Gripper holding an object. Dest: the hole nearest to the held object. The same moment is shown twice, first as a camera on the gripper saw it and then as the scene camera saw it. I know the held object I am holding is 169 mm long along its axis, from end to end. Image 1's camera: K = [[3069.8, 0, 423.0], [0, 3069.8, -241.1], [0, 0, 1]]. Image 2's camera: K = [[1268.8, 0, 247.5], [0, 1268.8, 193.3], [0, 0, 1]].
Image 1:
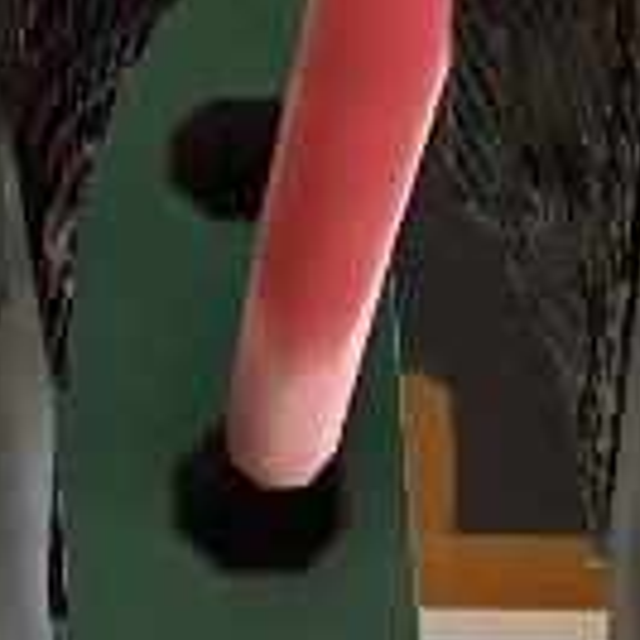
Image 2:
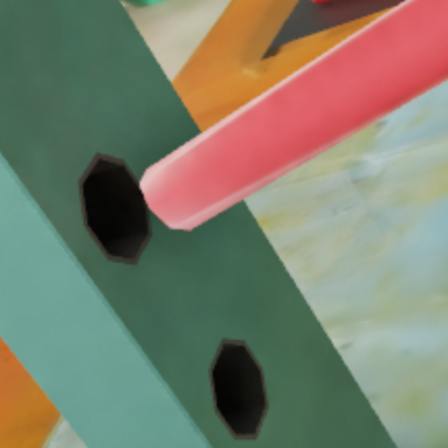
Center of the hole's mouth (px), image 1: (259, 495)
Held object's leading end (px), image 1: (280, 432)
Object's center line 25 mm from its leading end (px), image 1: (285, 319)
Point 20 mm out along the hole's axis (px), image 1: (263, 348)
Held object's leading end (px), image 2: (165, 201)
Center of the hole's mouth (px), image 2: (116, 209)
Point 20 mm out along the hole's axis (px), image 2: (240, 175)
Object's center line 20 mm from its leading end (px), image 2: (272, 130)
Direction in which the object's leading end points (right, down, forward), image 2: [-0.68, 0.43, 0.59]
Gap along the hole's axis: 8.9 mm
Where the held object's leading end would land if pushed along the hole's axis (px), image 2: (112, 216)
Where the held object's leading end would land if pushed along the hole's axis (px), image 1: (278, 496)
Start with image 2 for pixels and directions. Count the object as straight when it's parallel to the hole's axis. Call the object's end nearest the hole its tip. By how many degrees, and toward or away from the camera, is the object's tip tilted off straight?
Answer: 7 degrees, away from the camera.
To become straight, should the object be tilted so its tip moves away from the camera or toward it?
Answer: It should be tilted so its tip moves toward the camera.
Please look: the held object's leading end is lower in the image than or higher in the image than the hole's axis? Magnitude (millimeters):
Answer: 0.7 mm lower
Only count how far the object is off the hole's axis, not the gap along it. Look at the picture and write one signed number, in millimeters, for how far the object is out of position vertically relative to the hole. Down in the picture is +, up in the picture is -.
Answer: +0.7 mm
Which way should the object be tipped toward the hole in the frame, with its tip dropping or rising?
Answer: rising
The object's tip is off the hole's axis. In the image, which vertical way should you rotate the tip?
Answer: Up
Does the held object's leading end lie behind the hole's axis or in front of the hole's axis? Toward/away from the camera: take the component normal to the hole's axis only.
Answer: In front
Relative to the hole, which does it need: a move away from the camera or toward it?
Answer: away
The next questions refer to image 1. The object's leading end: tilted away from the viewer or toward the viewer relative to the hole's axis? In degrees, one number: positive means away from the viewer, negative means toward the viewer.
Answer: 16
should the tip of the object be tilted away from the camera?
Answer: no
